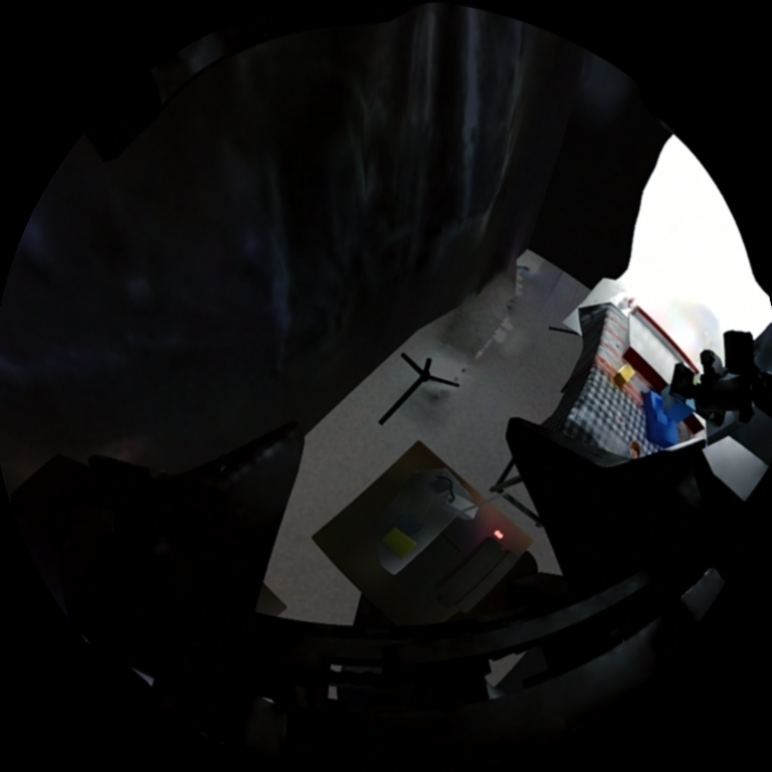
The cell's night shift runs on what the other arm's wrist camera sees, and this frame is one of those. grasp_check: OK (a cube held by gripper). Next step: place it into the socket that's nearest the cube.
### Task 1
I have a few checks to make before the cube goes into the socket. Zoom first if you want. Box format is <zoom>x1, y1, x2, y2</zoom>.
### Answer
<zoom>600, 340, 710, 450</zoom>
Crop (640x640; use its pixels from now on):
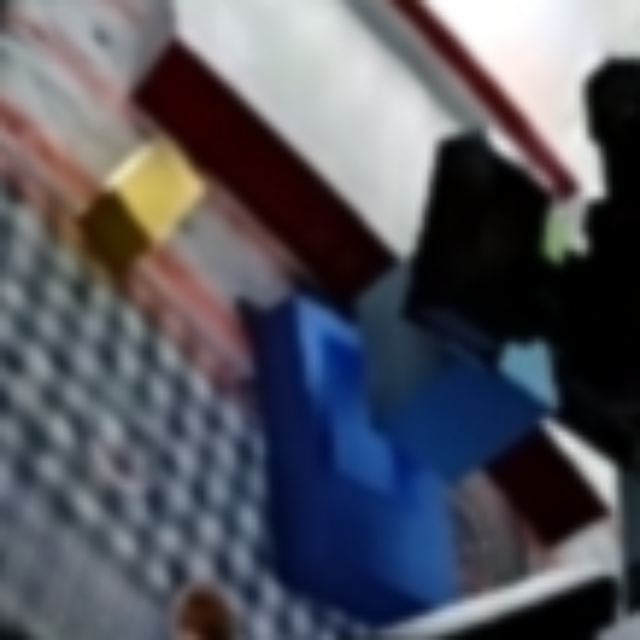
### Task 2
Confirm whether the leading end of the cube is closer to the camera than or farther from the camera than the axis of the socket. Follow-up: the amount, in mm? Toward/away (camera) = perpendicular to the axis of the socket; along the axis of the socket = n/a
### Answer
Unclear from this view: somewhere between 18 mm closer and 5 mm farther. A closer look or another angle would help.
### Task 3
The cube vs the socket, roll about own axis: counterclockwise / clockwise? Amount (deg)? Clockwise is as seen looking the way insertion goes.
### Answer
clockwise, 7.4 degrees
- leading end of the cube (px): (405, 393)
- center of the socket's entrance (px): (370, 419)
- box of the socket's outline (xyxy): [317, 326, 419, 513]
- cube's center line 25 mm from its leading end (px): (447, 360)
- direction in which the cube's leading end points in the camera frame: [0.02, 0.53, 0.85]
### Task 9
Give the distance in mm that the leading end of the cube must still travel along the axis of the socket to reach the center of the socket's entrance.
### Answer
Hard to tell from this far: roughly 0 to 53 mm. A closer look would settle it.
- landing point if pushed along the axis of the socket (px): (361, 421)
